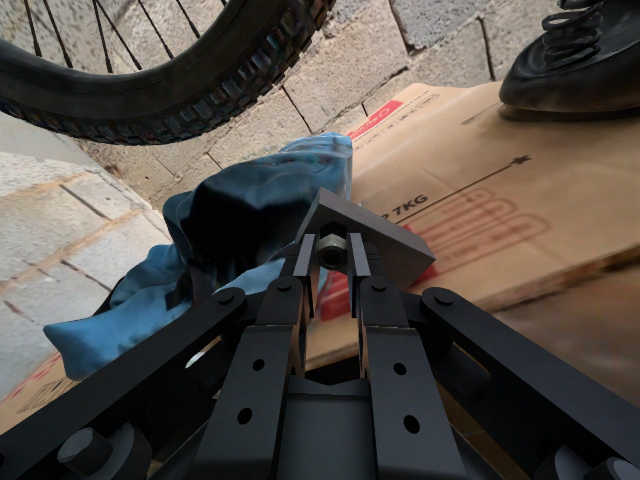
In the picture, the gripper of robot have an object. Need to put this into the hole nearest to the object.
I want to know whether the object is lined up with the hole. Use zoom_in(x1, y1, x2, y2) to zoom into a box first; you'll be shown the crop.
zoom_in(290, 200, 390, 300)
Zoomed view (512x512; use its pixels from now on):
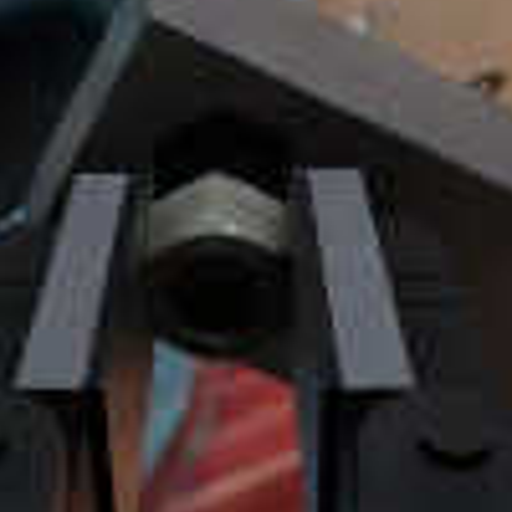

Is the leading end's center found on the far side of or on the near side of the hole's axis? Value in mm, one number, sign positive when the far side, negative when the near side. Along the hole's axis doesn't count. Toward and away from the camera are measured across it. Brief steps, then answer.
Leading end at (216, 239), hole at (222, 179)
Gap along the axis ≈ 15.2 mm
Pushed straight in, it lands at (215, 166)
Its miss has a component of 12.9 px to the near side
Scale that way ≈ 7.39 px/mm
Offset = 12.9 / 7.39 = 1.7 mm
=> -1.7

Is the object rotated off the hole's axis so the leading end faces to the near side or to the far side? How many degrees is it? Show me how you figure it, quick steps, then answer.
If it were straight, the object would be seen about 34° from end-on
It's seen about 31° from end-on
Its rear end leans 34 - 31 = 3° to the near side, so its leading end points to the far side
=> far side, 3°

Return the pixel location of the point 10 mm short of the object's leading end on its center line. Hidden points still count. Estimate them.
(216, 292)

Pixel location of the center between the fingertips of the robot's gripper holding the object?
(220, 288)

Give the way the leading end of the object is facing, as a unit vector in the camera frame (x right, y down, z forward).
[0.05, -0.48, 0.87]

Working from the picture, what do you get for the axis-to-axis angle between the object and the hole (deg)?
3°
